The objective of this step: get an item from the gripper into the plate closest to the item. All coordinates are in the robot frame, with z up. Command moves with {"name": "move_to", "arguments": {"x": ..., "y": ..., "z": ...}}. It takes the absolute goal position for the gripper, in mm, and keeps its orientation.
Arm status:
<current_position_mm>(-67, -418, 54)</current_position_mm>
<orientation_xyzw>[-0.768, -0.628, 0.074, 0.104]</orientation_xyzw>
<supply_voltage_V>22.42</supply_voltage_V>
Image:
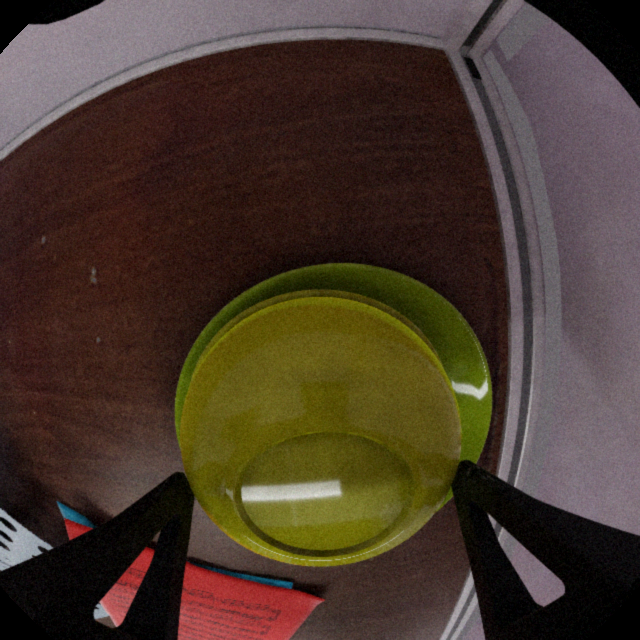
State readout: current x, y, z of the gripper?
(-67, -418, 54)
